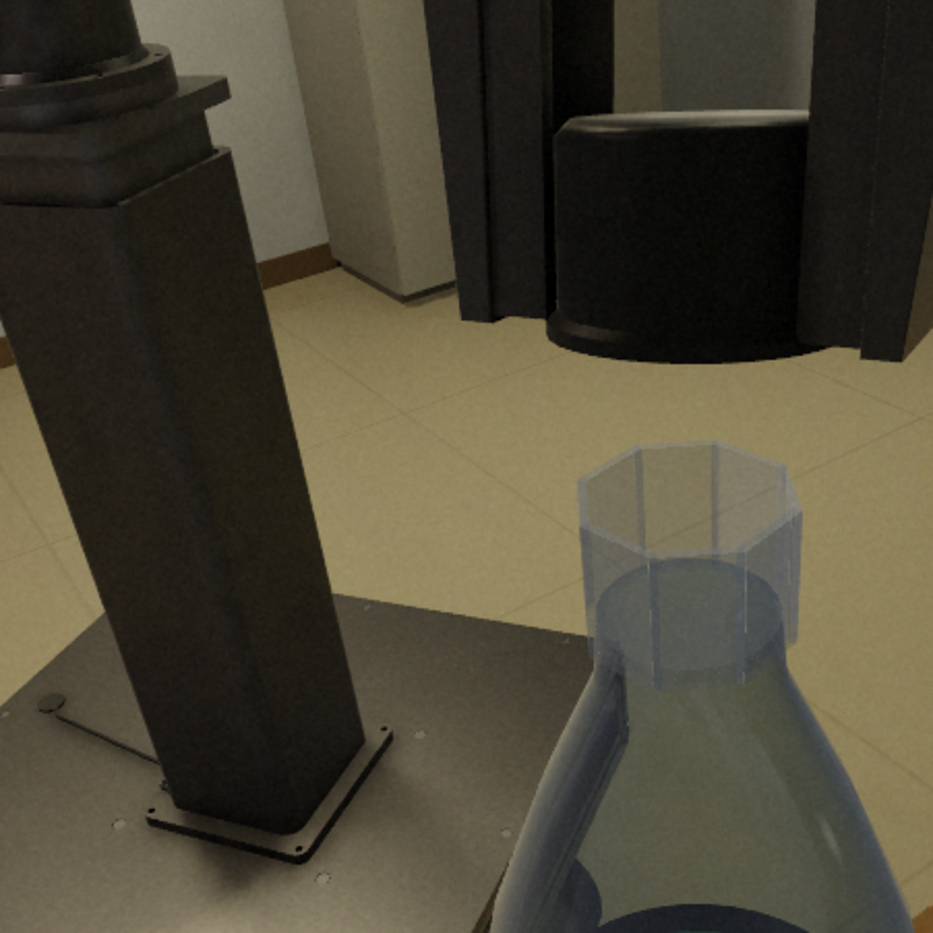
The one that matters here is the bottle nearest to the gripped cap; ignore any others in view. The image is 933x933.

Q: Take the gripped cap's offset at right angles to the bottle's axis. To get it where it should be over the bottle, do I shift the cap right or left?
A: left
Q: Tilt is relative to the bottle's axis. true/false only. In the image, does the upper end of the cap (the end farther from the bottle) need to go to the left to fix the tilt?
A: true
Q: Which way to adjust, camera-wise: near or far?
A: Near.
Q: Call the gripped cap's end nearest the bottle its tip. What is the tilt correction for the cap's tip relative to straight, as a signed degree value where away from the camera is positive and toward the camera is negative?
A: +12°
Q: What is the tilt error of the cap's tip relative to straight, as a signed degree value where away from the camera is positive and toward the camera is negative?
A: -12°
